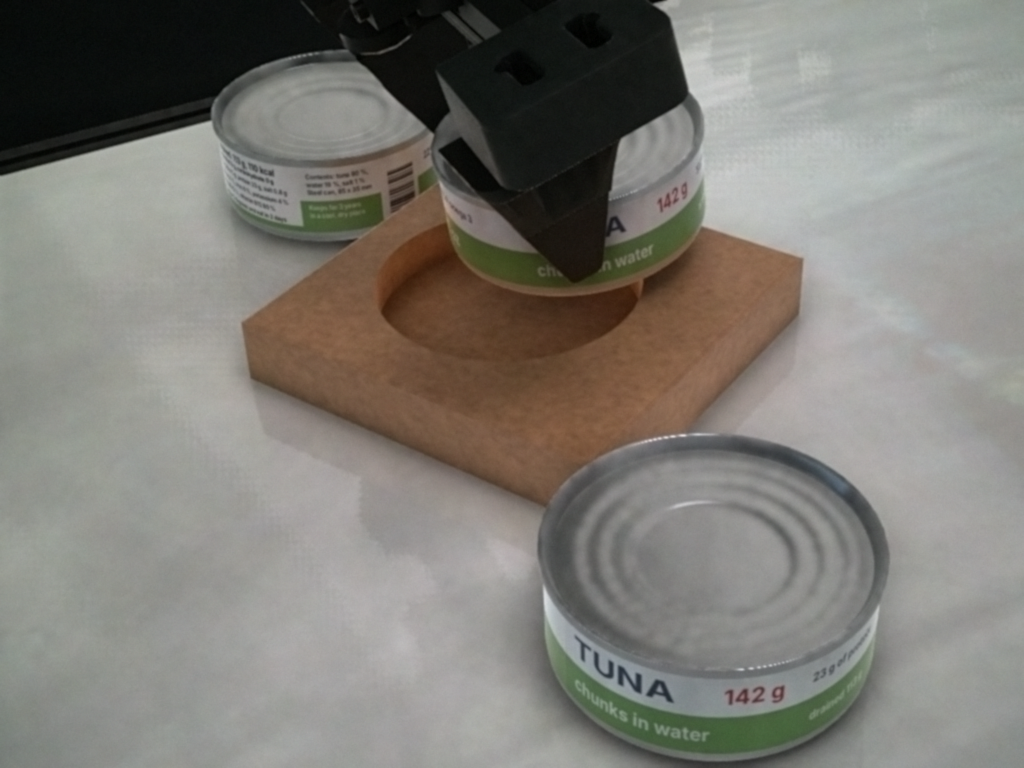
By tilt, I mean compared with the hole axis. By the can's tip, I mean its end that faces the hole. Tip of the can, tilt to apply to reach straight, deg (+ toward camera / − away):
2.5°
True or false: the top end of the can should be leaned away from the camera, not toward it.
True
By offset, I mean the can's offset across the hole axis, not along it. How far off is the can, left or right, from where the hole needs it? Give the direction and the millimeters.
23.0 mm right
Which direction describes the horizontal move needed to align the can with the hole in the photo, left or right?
Left
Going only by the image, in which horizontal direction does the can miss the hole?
Rightward
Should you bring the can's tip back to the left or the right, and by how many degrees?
The left, 5.5°
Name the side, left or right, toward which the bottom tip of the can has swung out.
right
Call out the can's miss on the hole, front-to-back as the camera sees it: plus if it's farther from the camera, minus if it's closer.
+22.0 mm
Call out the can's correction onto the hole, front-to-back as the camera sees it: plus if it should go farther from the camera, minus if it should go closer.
-22.0 mm
